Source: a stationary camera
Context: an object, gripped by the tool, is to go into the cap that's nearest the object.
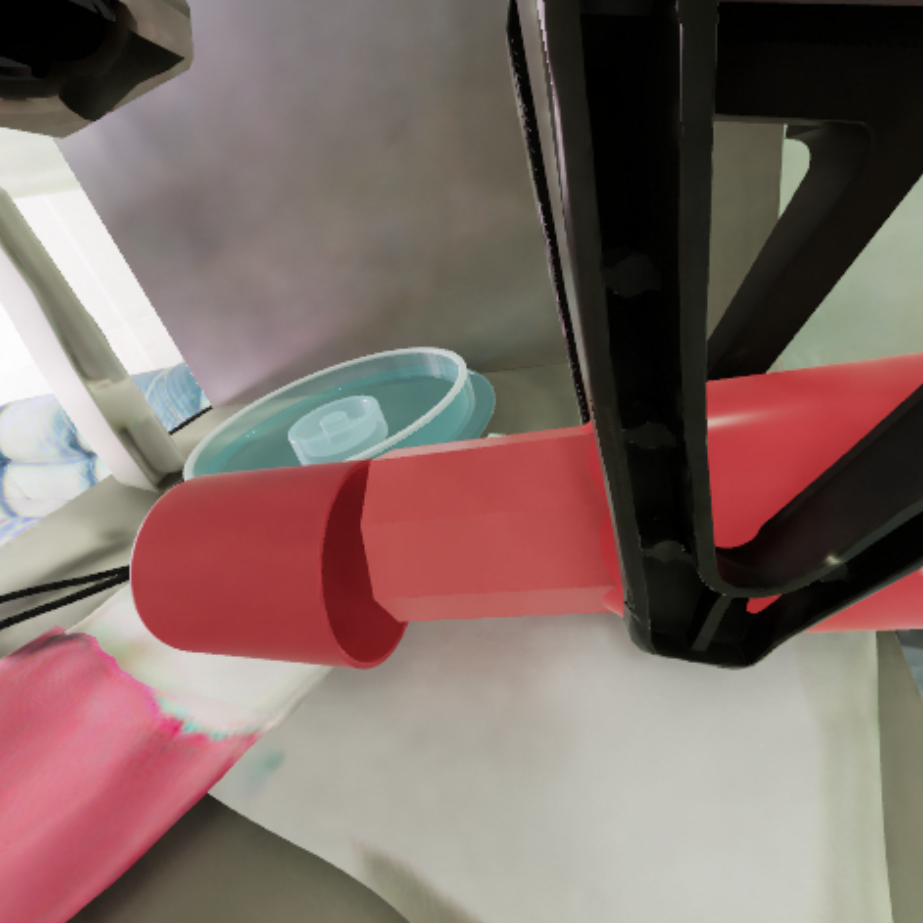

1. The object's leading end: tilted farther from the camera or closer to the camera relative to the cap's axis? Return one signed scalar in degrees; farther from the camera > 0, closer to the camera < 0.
-7

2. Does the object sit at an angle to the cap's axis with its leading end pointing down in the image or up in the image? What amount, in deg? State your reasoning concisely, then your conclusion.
Leading end at [395, 532]
50 mm back along its center line: [721, 503]
If it were straight, that would be at [737, 523]
The difference has a component of 22.5 px up in the image
At about 7.32 px/mm, that's 22.5 / 7.32 = 3.1 mm
Its tail end leans asin(3.1 / 50) = 4° that way, so its leading end points down in the image
So: down, 4°

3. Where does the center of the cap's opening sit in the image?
[378, 559]

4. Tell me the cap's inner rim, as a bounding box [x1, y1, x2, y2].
[322, 464, 416, 662]

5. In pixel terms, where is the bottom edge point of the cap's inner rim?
[377, 660]

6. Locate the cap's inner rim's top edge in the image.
[379, 465]

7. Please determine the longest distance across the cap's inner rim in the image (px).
198 px

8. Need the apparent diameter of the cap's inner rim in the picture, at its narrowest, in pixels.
94 px

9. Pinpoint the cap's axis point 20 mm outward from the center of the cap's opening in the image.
[494, 558]

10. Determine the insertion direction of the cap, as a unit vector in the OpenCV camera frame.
[-0.94, 0.07, 0.33]

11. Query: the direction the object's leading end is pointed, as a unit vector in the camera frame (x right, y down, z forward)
[-0.97, 0.11, 0.21]

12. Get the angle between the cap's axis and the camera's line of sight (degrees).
62°

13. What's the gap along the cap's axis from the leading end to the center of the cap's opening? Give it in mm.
3.0 mm

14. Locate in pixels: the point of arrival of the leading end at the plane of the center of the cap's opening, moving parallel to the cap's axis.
[379, 532]

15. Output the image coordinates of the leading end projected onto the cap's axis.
[394, 559]
